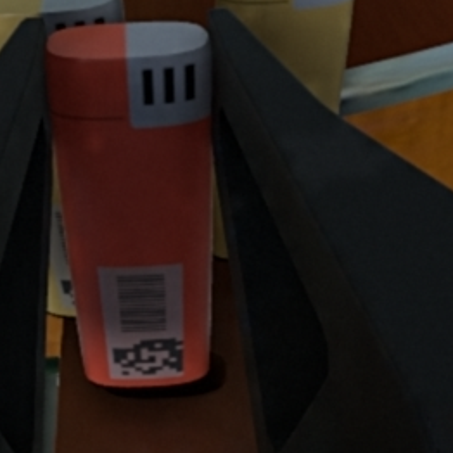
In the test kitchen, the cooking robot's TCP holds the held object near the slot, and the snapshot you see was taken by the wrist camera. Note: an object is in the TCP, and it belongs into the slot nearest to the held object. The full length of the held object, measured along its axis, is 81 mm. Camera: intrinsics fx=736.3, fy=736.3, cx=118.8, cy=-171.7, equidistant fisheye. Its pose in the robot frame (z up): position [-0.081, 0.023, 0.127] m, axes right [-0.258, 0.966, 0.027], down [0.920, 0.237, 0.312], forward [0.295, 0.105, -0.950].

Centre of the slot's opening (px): (164, 374)
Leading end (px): (147, 369)
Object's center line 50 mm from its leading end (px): (136, 197)
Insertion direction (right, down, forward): [0.05, 0.95, 0.31]
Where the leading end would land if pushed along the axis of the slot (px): (147, 375)
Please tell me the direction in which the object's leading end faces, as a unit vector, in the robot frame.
[0.95, 0.31, 0.11]
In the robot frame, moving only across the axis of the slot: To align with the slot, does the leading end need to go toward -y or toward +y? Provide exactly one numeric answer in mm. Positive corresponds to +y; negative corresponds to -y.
3.2
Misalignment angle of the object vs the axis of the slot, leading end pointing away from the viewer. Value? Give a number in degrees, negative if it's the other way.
-6
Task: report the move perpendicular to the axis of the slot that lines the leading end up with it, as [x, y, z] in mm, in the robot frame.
[-1.1, 3.2, -0.2]
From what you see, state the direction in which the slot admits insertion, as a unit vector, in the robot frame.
[0.95, 0.31, 0.00]
